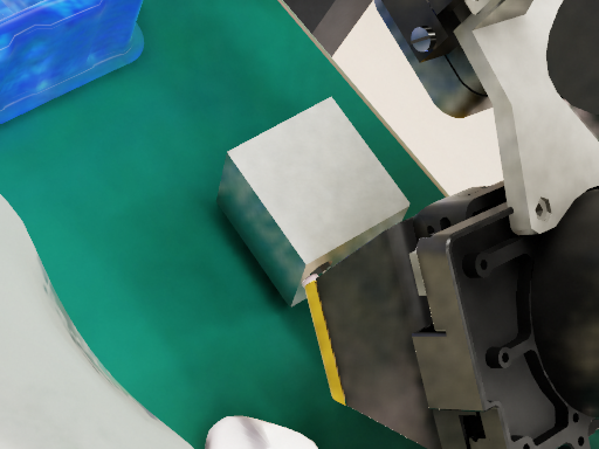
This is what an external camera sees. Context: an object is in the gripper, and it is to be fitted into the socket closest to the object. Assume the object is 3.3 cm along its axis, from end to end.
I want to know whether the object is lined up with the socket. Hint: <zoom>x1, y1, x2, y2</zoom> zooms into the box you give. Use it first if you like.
<zoom>260, 220, 380, 340</zoom>
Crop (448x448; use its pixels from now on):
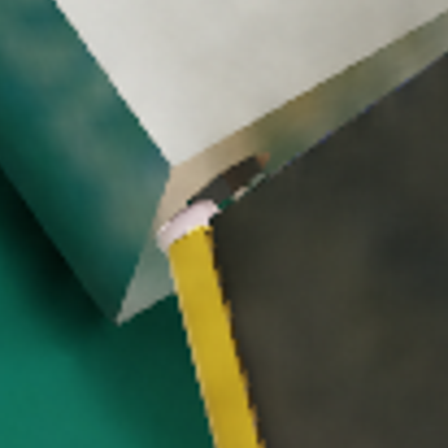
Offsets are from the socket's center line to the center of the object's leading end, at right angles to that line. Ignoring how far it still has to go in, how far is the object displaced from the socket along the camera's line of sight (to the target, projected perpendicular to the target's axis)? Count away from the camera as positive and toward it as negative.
-5.6 mm
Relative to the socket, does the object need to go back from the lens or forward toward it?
Back from the lens, 5.6 mm.
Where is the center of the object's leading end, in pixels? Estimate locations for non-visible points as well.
(182, 219)
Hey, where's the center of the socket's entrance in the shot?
(225, 185)
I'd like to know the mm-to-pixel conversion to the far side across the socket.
3.0
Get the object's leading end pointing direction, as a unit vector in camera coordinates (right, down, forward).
[-0.58, -0.75, 0.30]
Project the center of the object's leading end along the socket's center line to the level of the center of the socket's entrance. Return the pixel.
(170, 203)
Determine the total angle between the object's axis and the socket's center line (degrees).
2.9°
